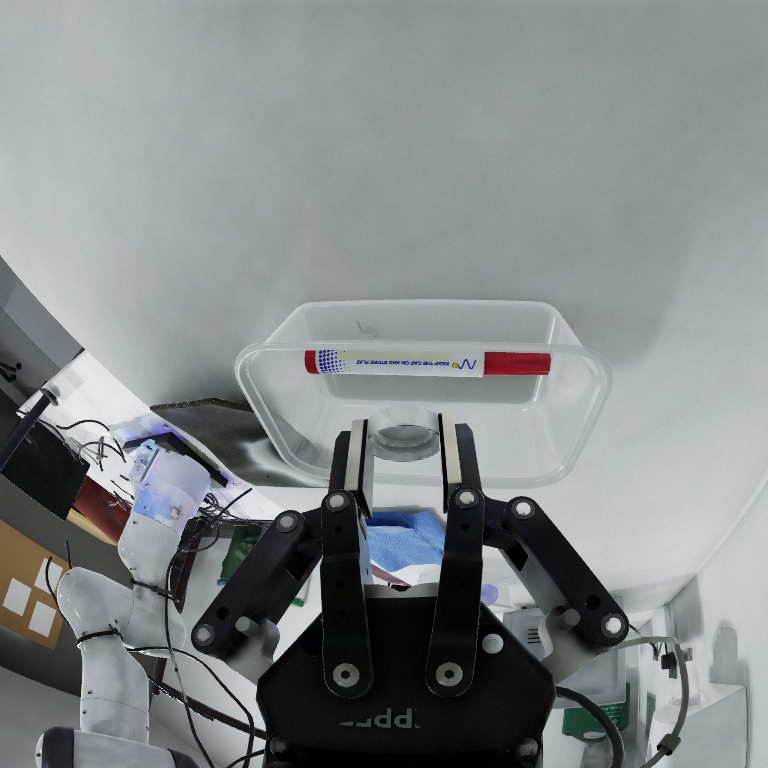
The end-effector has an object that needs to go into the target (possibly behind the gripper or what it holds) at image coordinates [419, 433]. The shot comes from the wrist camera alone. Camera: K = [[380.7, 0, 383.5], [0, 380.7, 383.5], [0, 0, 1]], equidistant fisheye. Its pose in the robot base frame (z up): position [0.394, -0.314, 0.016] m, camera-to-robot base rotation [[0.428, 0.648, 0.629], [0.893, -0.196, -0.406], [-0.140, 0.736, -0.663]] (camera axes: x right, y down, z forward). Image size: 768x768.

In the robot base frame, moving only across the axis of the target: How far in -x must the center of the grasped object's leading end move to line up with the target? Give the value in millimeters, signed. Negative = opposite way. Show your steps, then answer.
Move right ≈ 7.4 mm, along [0.44, 0.90, 0.00]
Move away from the camera ≈ 22.2 mm, along [0.90, -0.44, 0.00]
x: 7.4 × 0.44 + 22.2 × 0.9 = 23.2 mm
Answer: -23.2
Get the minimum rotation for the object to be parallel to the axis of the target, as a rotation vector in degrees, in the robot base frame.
[5, -7, 0]
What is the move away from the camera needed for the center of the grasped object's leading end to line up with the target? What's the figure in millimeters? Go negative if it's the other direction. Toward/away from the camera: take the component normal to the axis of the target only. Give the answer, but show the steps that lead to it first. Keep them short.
Leading end at [404, 424], target at [419, 433]
Gap along the axis ≈ 12.0 mm
Pushed straight in, it lands at [406, 403]
Its miss has a component of 28.5 px toward the camera
Scale that way ≈ 1.29 px/mm
Offset = 28.5 / 1.29 = 22.1 mm
Answer: +22.1
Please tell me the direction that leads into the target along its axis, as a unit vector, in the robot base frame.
[0.00, 0.00, -1.00]
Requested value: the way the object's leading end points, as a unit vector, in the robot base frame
[-0.13, -0.09, -0.99]
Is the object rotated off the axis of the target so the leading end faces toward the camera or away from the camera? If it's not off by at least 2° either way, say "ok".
toward
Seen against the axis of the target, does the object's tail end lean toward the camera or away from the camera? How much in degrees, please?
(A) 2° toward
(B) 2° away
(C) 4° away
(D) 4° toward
C
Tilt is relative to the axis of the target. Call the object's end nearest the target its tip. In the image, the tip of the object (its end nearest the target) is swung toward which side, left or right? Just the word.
left
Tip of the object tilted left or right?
Left
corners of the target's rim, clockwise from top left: [225, 351], [619, 356], [558, 487], [295, 474]
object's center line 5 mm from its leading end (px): [404, 435]
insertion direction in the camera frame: [0.14, -0.74, 0.66]
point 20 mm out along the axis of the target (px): [415, 468]
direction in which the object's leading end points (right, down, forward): [0.01, -0.79, 0.61]
